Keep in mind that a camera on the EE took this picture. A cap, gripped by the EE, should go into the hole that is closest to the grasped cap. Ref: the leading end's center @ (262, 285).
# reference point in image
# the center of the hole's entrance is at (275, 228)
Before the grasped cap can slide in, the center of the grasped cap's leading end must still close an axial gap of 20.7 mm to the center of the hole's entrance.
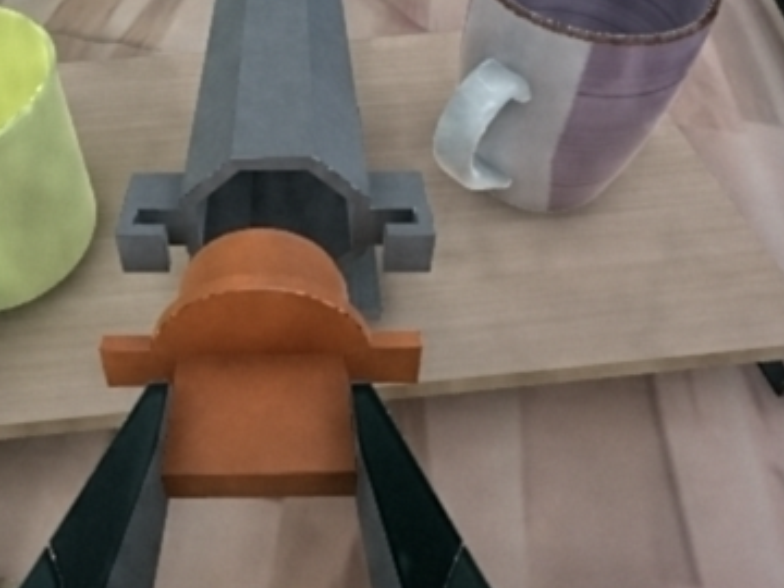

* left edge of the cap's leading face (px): (183, 284)
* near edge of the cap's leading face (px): (263, 226)
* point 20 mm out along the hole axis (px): (274, 291)
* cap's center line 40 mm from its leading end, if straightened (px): (256, 461)
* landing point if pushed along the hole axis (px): (264, 220)
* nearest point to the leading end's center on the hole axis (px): (274, 293)
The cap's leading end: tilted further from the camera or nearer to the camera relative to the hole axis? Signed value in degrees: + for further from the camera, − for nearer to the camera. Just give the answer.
4
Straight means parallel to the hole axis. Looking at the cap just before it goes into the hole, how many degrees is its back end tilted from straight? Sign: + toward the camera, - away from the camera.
+4°
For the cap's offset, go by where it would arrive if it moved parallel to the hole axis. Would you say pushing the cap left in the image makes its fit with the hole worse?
Yes
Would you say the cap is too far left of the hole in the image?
Yes
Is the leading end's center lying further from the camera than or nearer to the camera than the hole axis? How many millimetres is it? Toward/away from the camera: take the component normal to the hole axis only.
nearer, 2.6 mm
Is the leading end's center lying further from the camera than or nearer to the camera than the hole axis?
nearer
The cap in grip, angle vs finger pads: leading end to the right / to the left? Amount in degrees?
0°
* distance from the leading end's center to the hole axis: 3.9 mm
